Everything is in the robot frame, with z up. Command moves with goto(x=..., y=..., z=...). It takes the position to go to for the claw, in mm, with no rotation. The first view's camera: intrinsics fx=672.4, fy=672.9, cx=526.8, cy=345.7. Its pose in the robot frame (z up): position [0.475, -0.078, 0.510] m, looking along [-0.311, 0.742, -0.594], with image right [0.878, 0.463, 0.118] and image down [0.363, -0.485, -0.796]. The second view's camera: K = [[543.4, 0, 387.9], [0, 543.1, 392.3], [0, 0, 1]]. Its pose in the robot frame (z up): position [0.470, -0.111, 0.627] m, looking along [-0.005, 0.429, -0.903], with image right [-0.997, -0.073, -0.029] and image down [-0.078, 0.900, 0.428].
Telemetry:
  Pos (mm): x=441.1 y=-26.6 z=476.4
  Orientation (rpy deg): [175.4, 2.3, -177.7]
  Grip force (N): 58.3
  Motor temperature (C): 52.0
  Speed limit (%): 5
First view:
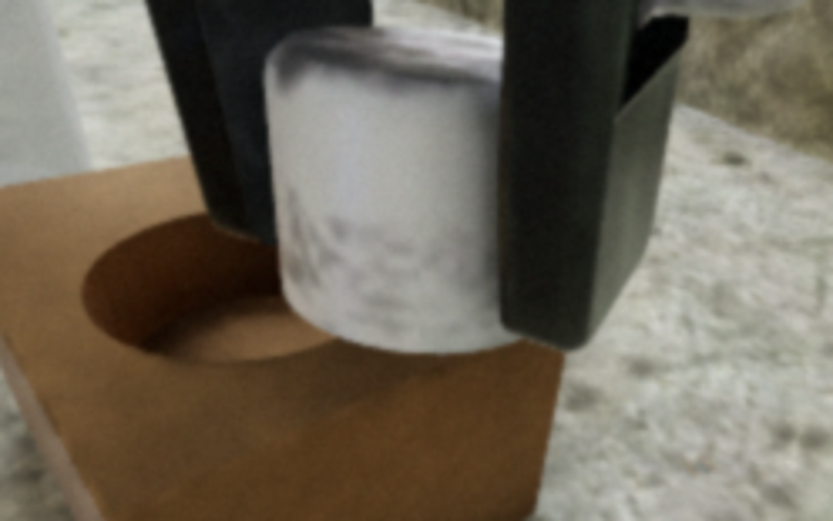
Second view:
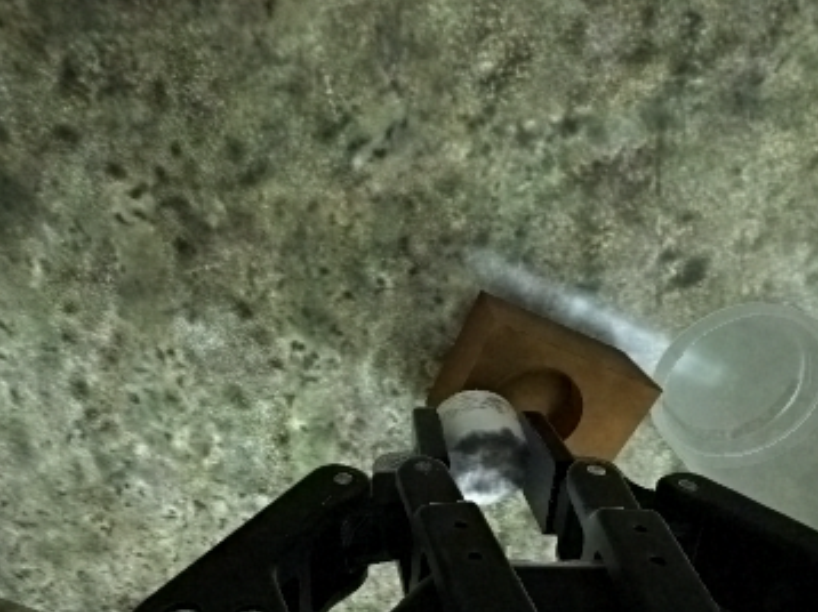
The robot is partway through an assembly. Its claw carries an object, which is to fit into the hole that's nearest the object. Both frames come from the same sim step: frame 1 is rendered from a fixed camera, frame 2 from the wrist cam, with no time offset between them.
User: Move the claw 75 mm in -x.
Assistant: goto(x=366.1, y=-26.6, z=476.4)
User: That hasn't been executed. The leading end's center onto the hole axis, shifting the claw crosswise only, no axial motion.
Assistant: goto(x=422.0, y=-32.8, z=476.4)
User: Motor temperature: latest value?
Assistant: 52.0 C
